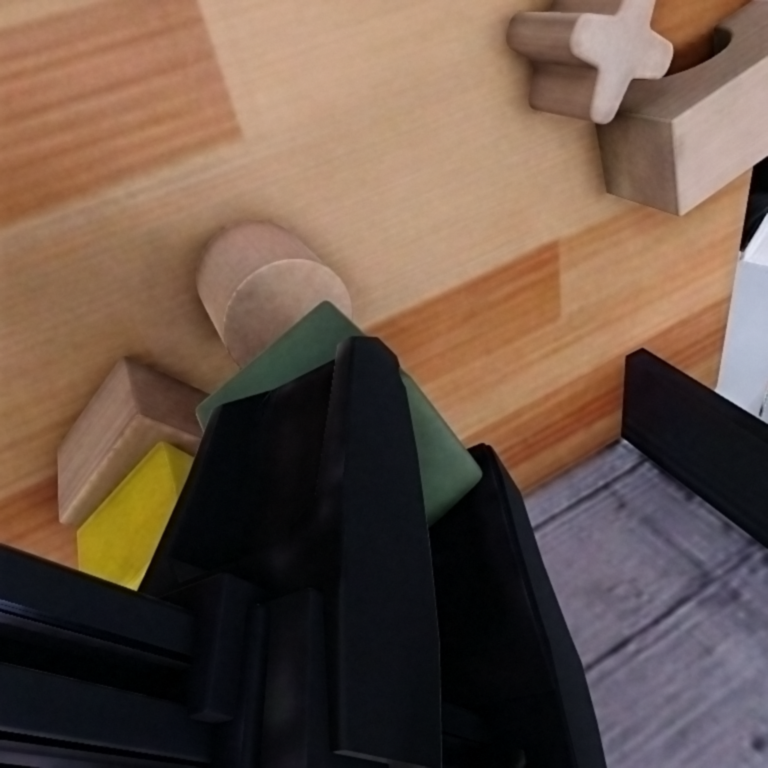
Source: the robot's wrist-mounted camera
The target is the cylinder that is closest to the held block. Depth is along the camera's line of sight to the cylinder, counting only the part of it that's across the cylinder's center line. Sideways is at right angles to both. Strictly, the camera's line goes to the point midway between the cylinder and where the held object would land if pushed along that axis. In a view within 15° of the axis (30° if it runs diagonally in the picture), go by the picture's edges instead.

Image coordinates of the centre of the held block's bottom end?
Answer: (306, 400)
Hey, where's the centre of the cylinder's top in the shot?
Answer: (291, 324)
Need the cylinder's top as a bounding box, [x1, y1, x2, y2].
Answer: [223, 259, 353, 383]
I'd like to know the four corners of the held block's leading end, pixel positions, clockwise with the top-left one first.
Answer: (190, 409), (328, 294), (404, 393), (288, 491)
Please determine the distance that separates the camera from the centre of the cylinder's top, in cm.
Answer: 12.9 cm
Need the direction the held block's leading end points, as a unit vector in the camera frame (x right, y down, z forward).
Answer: [-0.43, -0.47, 0.77]
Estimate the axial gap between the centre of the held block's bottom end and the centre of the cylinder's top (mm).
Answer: 27
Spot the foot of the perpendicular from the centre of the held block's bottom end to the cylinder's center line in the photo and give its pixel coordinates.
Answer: (341, 387)
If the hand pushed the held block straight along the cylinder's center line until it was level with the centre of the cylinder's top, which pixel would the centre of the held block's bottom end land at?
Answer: (261, 334)
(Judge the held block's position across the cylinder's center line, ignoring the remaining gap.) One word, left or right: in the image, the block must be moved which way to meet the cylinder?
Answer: right
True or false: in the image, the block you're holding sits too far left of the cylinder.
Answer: True
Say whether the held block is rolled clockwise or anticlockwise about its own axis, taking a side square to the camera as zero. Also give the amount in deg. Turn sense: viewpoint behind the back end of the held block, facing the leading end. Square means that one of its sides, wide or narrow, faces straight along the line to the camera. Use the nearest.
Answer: 8° anticlockwise
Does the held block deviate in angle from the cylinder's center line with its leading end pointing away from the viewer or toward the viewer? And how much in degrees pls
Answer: 1° away
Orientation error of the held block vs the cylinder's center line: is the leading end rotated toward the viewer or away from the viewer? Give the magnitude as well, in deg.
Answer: 1° away
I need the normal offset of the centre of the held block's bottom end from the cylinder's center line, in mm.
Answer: 7
